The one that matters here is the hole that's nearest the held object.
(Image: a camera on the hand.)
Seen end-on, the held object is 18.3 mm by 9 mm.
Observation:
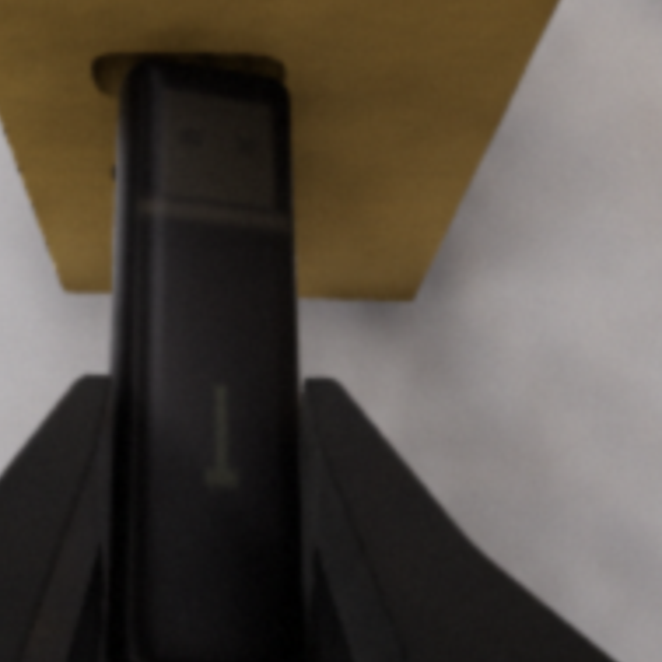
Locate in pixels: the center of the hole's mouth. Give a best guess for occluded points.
(188, 77)

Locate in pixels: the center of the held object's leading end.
(204, 81)

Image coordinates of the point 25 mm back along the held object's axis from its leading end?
(204, 305)

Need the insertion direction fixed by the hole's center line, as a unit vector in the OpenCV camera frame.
[0.03, -0.89, 0.44]

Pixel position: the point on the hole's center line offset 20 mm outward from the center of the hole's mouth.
(182, 253)

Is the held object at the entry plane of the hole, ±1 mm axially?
Yes

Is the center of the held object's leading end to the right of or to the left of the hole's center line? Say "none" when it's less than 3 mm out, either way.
none

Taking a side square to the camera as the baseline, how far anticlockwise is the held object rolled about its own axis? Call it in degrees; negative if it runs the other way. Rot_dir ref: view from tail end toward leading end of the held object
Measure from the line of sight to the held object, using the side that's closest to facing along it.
-20

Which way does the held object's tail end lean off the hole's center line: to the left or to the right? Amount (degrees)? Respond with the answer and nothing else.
2° right

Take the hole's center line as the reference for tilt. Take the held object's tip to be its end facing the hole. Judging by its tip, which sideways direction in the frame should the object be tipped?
Right

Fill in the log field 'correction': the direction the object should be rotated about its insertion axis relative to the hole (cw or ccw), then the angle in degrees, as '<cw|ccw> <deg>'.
ccw 21

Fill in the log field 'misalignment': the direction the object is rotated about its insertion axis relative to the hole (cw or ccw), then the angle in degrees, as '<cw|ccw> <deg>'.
cw 21

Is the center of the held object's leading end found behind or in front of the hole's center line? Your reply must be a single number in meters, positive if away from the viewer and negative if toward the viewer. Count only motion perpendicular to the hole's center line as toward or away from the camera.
-0.0003

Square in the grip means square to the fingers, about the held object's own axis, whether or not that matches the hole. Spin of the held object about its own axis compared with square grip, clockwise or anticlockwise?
Clockwise

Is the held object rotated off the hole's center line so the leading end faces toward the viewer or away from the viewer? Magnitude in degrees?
1° away
